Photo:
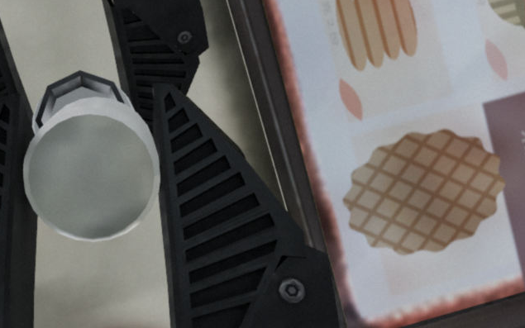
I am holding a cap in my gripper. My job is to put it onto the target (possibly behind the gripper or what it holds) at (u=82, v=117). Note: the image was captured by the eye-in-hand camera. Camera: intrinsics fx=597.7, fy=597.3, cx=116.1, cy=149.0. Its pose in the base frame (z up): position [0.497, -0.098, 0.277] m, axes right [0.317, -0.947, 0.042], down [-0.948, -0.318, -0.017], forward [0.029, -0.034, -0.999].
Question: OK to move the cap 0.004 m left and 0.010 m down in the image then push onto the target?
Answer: No. That move goes the wrong way. Swing the cap's tail end 3° right and 11° up in the image, pivoting on its lower end. Move the cap 0.004 m left and 0.010 m up in the image. Then push it straight on.
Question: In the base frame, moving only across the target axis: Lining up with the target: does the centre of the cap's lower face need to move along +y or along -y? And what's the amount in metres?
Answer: 0.007 m +y
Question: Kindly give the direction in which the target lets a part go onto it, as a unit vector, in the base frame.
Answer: [0.00, 0.00, -1.00]
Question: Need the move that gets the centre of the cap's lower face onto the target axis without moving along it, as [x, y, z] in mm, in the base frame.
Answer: [8.4, 6.7, 0.0]
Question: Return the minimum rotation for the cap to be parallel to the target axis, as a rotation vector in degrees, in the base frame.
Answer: [0, 11, 0]
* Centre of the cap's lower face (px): (97, 155)
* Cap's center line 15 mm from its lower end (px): (93, 167)
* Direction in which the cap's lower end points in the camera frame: [0.02, -0.17, 0.99]
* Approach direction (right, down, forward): [-0.04, 0.02, 1.00]
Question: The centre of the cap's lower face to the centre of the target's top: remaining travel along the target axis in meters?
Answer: Hard to tell when looking along the axis: roughly 0.000 to 0.016 m. A look from the side would help.
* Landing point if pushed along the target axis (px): (96, 155)
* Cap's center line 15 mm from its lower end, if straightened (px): (97, 154)
